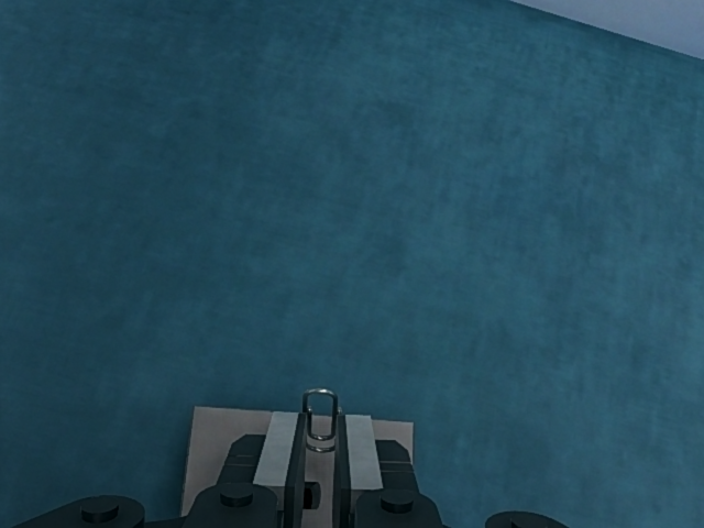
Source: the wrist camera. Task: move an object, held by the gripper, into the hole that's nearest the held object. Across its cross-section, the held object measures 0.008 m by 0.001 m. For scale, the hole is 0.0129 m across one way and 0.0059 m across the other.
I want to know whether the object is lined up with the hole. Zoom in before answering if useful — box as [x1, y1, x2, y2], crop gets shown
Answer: [220, 318, 430, 528]
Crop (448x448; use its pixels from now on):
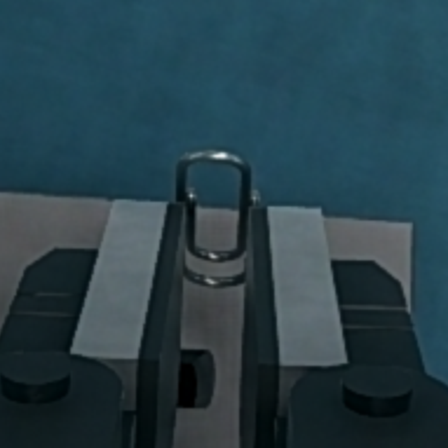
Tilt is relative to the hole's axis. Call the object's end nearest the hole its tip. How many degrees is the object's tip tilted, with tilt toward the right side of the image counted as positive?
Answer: 6°
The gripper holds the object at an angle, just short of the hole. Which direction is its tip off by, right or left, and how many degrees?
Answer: Right, 6 degrees
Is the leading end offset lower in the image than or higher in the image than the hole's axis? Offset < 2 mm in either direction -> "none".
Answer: higher
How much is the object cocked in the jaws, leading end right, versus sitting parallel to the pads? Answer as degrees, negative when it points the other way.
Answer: 0
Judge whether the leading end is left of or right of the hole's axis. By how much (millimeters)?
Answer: right, 5.8 mm
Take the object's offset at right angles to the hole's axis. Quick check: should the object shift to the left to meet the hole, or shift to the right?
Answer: It should shift to the left.
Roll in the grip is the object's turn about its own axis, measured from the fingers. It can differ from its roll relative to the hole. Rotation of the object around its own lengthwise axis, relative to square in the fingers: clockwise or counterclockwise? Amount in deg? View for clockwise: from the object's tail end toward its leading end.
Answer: clockwise, 2°
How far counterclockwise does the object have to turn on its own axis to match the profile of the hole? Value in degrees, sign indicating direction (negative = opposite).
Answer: 3
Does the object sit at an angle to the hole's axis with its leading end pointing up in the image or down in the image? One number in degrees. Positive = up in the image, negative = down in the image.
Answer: -17
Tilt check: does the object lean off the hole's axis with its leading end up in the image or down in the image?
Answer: down
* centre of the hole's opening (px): (153, 376)
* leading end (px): (214, 284)
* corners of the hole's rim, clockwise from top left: (93, 342), (216, 350), (213, 409), (88, 402)
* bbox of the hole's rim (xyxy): [88, 342, 216, 409]
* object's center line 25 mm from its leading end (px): (217, 171)
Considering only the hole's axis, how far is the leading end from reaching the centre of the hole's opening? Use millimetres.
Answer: Can't tell exactly from nearly end-on: roughly 0 to 6 mm. A look from the side would help.
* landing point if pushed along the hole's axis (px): (210, 288)
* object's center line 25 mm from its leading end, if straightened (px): (248, 249)
